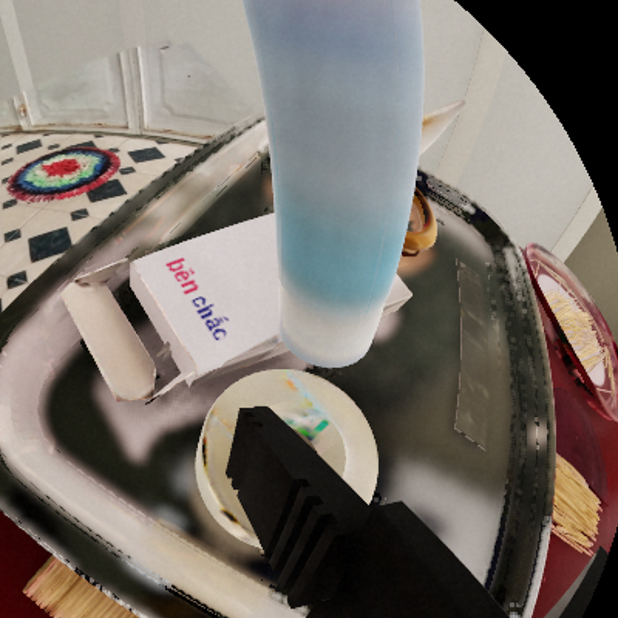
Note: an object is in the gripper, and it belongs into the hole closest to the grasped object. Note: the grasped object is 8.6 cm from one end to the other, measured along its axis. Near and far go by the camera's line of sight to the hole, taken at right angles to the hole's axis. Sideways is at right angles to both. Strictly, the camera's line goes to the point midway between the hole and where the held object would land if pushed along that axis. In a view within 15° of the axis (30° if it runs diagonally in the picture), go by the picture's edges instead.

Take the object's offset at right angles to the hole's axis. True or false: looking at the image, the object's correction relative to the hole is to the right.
True
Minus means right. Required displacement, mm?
-12.4 mm
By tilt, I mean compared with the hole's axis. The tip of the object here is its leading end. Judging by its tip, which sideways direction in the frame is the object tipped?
Right
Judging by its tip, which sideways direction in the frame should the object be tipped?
Left
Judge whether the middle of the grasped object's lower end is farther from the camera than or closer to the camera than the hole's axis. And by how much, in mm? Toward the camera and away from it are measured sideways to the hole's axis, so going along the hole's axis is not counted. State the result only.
farther, 14.5 mm
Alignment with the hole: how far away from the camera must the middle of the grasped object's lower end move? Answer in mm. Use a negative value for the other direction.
-14.5
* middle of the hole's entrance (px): [297, 451]
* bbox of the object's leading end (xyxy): [278, 291, 372, 367]
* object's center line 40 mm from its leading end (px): [343, 138]
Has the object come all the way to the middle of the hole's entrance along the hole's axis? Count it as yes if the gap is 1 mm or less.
no
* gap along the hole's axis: 25.2 mm
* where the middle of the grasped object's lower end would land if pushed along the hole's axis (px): [292, 383]
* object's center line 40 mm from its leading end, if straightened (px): [406, 155]
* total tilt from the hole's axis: 13 deg
